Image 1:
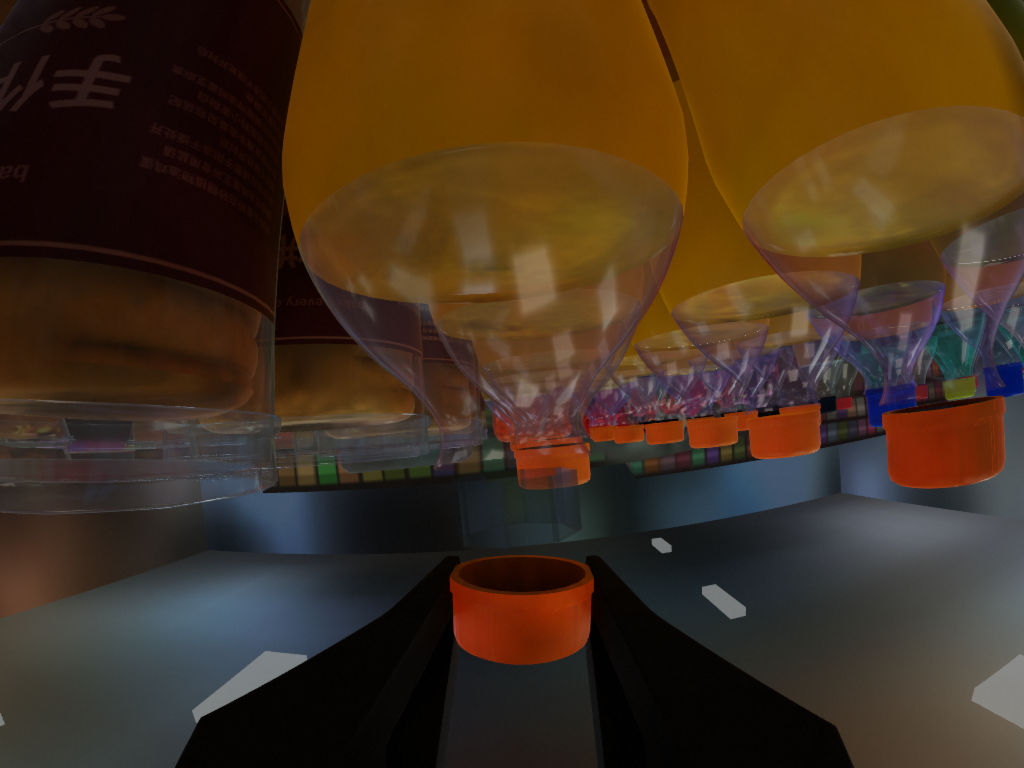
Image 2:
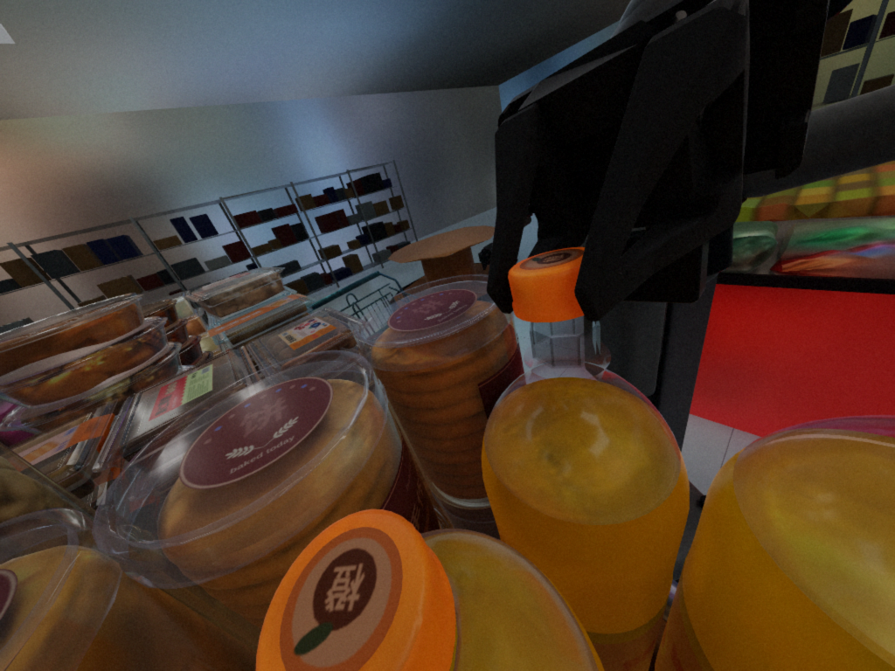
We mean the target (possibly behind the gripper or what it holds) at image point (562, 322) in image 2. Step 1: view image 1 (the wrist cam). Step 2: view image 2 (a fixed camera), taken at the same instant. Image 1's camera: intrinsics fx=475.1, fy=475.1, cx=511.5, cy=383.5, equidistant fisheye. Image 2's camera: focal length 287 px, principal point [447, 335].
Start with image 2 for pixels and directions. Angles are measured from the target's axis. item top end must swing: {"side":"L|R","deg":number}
{"side":"R","deg":4}
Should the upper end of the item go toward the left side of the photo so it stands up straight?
No
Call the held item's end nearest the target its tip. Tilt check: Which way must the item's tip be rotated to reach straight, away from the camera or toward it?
The tip must be rotated 3° away from the camera.
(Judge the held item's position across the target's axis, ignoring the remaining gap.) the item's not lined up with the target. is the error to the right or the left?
to the left
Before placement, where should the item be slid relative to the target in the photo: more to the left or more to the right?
It should be slid more to the right.
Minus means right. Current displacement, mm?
1.4 mm
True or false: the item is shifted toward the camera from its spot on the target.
True
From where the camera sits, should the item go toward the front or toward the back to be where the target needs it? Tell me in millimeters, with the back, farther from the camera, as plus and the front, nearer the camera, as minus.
+2.1 mm
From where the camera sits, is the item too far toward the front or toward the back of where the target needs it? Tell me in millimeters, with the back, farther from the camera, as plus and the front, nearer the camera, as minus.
-2.1 mm
